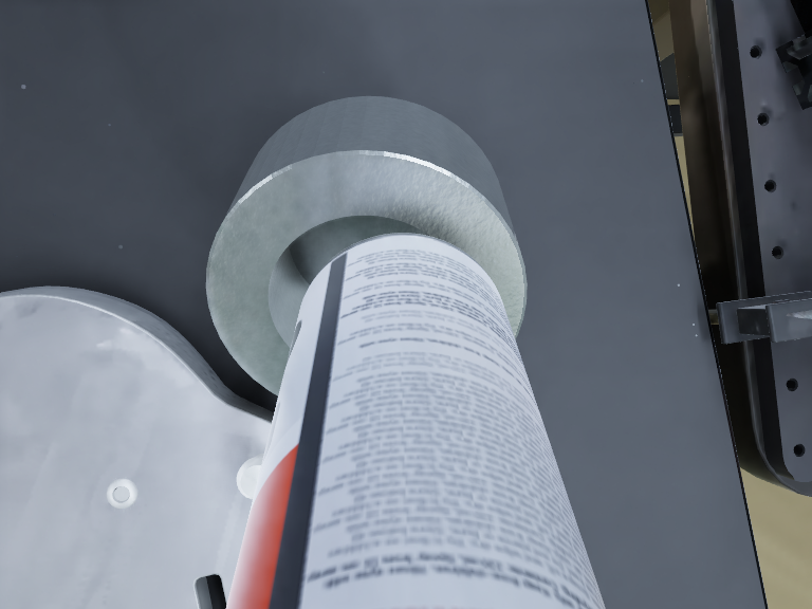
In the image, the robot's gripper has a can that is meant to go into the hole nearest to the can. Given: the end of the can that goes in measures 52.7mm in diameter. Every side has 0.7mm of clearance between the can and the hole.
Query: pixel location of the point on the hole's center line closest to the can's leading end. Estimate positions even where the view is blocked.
(365, 329)
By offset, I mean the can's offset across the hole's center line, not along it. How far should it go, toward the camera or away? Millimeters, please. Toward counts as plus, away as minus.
-2 mm
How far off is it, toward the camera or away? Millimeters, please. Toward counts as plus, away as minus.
+2 mm
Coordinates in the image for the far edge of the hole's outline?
(365, 380)
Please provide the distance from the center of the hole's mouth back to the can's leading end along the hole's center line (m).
0.012
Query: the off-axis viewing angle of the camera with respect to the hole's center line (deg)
33
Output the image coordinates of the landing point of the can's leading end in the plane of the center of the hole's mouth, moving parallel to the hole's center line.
(401, 300)
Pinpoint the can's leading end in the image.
(401, 325)
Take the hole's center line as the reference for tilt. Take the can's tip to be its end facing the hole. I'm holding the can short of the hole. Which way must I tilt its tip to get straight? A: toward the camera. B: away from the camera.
A
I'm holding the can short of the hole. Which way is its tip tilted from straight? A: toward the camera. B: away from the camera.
B
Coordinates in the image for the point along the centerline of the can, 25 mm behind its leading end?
(404, 380)
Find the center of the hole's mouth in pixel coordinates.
(367, 304)
